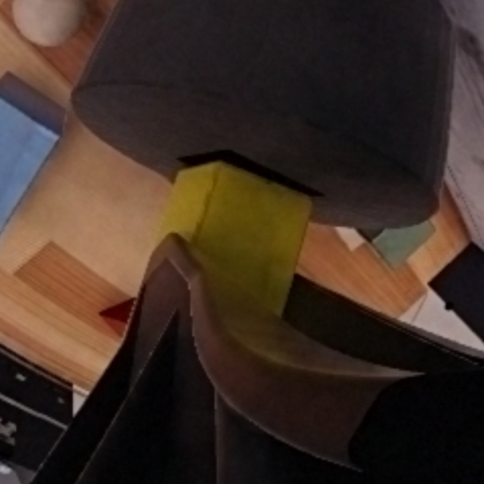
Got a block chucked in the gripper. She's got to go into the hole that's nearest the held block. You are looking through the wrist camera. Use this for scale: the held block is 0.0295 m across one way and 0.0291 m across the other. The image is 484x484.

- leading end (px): [243, 182]
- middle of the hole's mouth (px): [246, 176]
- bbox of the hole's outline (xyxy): [174, 148, 327, 196]
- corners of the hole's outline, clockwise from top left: [174, 158], [228, 148], [327, 195], [259, 196]
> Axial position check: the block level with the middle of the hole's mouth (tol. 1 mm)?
yes
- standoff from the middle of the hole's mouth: 1 mm
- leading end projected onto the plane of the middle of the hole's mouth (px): [244, 180]
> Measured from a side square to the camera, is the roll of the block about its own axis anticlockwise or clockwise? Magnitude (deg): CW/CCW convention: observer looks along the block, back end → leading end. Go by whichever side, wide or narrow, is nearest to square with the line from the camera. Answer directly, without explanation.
25° clockwise
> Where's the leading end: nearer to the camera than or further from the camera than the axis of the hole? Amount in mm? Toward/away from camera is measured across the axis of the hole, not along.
Hard to tell from this view: probably between 2 mm nearer and 9 mm further. I'd look again from closer, or from another side.
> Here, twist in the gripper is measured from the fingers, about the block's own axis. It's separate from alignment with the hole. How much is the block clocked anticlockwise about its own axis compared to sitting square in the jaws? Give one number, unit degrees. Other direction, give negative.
+1
